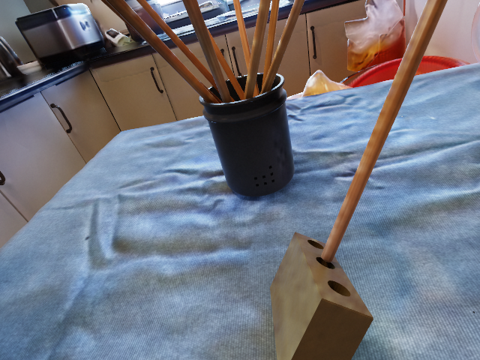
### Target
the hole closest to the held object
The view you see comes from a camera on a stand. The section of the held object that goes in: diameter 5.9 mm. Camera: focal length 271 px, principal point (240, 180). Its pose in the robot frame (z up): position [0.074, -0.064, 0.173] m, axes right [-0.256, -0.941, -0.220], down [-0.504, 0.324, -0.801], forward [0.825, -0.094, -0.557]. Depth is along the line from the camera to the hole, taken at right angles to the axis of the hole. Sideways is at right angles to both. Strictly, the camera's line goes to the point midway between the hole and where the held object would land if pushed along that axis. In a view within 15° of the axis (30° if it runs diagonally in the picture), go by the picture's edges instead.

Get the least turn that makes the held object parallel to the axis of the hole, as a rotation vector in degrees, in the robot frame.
[0, -3, -2]

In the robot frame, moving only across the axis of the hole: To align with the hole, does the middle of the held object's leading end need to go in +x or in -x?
-x

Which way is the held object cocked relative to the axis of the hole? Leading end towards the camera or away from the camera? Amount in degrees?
Towards, 2 deg

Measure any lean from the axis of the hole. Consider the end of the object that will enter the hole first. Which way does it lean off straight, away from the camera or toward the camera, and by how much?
Toward the camera, 2°

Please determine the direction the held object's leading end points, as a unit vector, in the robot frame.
[-0.27, 0.61, -0.75]

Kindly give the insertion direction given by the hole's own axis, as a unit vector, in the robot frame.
[-0.21, 0.61, -0.76]

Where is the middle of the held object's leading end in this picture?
(325, 260)

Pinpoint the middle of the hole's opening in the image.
(325, 262)

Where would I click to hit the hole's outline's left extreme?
(316, 257)

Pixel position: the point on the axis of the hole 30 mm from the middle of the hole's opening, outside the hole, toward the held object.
(352, 207)

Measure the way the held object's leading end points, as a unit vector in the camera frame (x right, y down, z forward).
[-0.34, 0.93, 0.14]

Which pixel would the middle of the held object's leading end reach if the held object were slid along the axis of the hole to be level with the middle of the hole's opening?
(325, 261)
